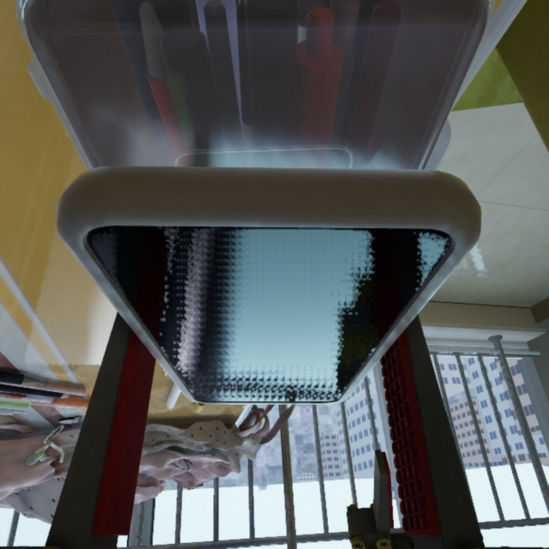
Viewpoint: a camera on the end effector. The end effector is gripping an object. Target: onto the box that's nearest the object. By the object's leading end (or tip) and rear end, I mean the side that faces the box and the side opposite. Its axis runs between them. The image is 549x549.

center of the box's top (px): (266, 283)
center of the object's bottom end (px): (268, 325)
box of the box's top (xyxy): [13, 9, 500, 369]
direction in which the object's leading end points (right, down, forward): [0.00, -0.89, 0.46]
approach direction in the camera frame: [-0.06, -0.87, 0.49]
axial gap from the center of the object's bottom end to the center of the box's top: 15.3 mm
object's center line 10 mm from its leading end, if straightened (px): (269, 355)
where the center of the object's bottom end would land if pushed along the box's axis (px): (266, 283)
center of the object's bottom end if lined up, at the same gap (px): (269, 325)
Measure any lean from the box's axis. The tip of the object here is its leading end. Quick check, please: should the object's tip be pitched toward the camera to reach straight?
No
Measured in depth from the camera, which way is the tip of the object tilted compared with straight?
Toward the camera
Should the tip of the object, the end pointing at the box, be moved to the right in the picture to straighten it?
No
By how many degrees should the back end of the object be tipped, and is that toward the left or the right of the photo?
3°, toward the right.
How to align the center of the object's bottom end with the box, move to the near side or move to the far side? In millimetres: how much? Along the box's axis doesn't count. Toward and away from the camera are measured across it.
0.0 mm
